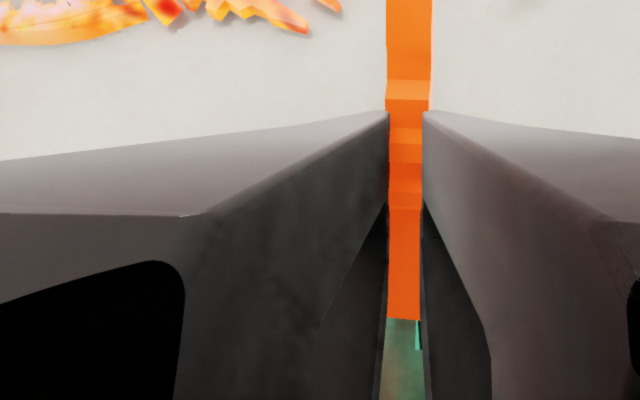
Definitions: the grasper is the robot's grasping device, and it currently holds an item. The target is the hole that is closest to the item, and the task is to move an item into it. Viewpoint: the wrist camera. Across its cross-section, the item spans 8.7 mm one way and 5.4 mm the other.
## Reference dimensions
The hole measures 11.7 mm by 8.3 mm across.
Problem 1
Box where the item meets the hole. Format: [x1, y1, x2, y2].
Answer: [270, 80, 570, 380]
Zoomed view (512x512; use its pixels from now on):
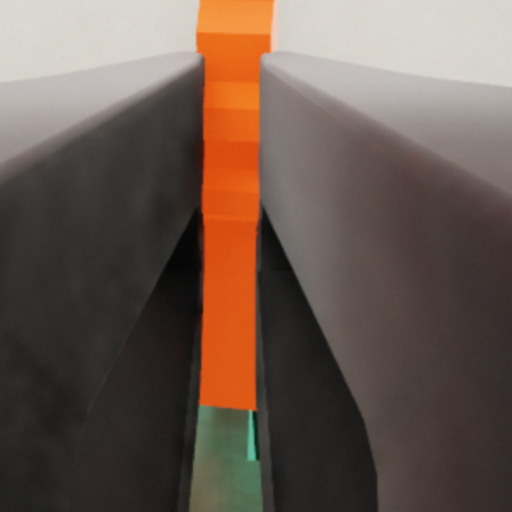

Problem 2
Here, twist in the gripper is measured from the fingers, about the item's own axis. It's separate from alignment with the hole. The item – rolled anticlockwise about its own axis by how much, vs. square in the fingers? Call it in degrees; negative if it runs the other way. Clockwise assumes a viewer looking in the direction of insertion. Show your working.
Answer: Across its leading end, its midline runs from (199, 398) to (262, 405)
Square in the fingers, that would run from (199, 400) to (263, 403)
So it's rolled about 7° clockwise
So: -7

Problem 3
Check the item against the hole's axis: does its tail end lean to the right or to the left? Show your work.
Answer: Leading end at (230, 402)
30 mm back along its center line: (235, 66)
If it were straight, that would be at (205, 66)
The difference has a component of 30.3 px to the right
At about 13.51 px/mm, that's 30.3 / 13.51 = 2.2 mm
Its tail end leans asin(2.2 / 30) = 4° that way, so its leading end points to the left
So: right

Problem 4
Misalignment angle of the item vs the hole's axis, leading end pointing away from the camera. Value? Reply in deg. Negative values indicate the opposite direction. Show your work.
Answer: If it were straight, the item would be seen about 56° from end-on
It's seen about 55° from end-on
Its tail end leans 56 - 55 = 1° nearer to the camera, so its leading end points further from the camera
So: 1

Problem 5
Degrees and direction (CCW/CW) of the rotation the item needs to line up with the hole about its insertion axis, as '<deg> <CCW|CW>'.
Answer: 6 CCW

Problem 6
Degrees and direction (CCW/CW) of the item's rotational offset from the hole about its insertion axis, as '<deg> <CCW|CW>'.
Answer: 6 CW
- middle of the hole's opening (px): (298, 418)
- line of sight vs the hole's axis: 55°
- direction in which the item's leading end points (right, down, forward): [0.04, 0.90, 0.43]
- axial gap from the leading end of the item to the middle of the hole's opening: 1.9 mm
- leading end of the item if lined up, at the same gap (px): (297, 399)
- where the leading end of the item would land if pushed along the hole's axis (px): (232, 420)
